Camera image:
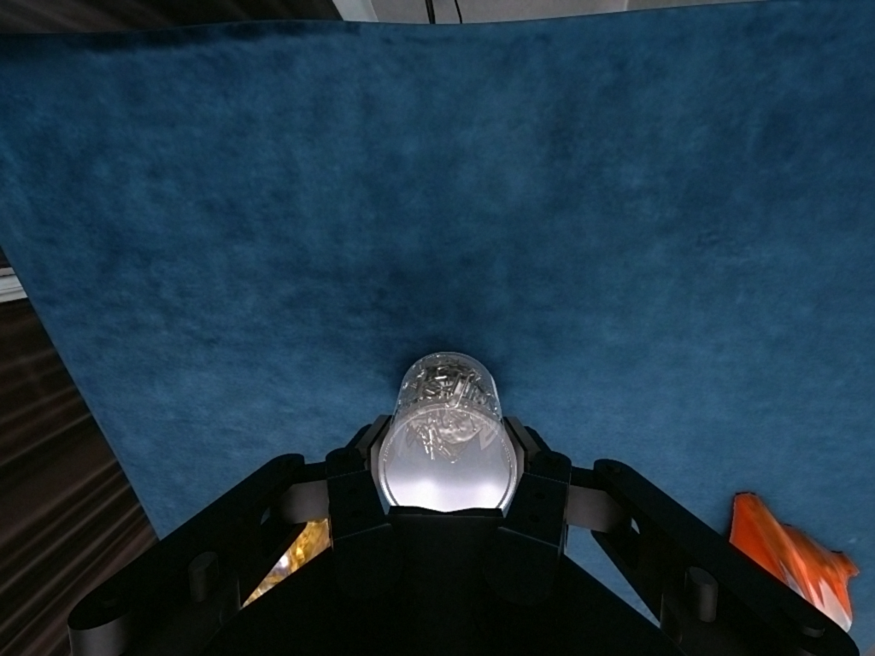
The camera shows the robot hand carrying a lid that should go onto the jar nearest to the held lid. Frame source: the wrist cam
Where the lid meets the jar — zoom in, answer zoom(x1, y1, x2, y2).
zoom(330, 300, 570, 540)
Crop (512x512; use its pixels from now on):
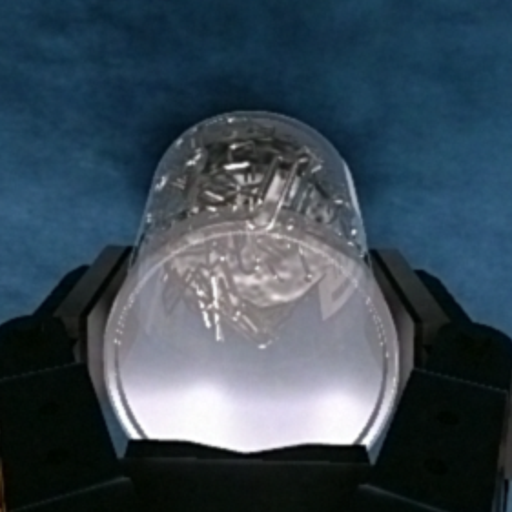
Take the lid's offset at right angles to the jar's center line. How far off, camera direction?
3.1 mm too far from the camera.
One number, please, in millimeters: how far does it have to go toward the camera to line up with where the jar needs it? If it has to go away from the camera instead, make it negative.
+3.1 mm
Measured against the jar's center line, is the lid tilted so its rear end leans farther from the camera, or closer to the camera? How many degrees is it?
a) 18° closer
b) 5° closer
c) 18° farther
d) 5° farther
a
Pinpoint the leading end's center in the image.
(250, 340)
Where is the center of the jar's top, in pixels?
(249, 287)
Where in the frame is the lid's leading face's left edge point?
(112, 334)
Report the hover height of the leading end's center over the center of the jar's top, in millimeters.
12.0 mm
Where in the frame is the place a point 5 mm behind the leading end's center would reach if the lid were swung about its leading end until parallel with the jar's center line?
(249, 360)
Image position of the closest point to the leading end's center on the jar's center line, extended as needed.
(248, 328)
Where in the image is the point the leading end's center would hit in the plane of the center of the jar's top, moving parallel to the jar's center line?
(251, 298)
